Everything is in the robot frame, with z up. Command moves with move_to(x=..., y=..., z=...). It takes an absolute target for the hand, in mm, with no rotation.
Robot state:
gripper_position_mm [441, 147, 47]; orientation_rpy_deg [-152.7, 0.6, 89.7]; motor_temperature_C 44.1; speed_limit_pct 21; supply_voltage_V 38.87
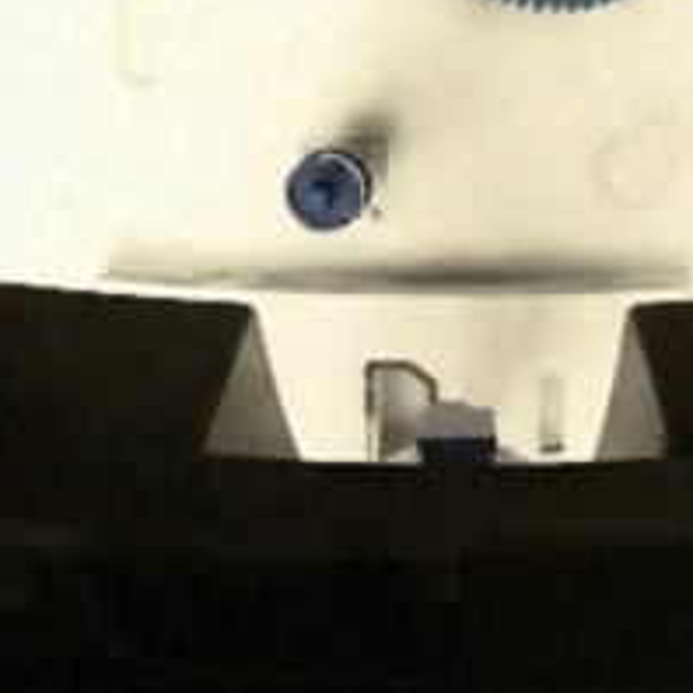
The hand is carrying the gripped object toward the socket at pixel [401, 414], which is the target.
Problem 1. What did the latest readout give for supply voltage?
38.87 V
